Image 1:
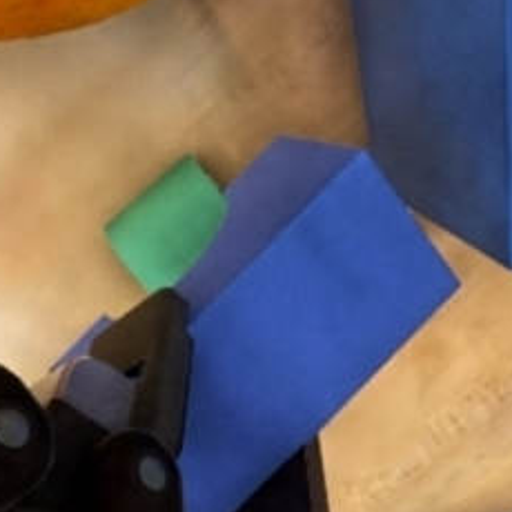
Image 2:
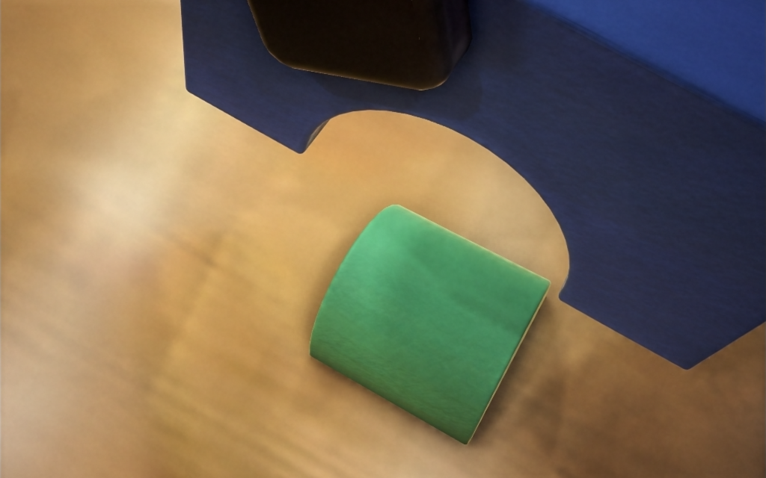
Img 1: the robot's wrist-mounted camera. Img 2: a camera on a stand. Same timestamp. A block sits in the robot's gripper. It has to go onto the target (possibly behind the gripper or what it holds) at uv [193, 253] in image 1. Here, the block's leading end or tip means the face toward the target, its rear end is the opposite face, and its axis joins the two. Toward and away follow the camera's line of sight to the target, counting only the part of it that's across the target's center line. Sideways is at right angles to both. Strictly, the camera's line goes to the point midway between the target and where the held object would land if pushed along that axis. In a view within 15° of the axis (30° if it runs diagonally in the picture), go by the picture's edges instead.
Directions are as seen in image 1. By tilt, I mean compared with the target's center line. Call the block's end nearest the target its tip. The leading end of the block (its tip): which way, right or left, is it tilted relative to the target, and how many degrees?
Left, 8°
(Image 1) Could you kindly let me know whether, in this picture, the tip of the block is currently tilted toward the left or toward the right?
The tip is tilted toward the left.
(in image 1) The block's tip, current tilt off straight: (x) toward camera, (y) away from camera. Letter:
y
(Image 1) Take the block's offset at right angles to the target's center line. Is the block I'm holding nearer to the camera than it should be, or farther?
It's nearer than it should be.
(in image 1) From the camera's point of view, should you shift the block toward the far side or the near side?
The far side
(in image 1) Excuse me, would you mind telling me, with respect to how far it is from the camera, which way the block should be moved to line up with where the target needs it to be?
Farther from the camera
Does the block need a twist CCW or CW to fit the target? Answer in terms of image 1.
It needs a 2° twist CW.
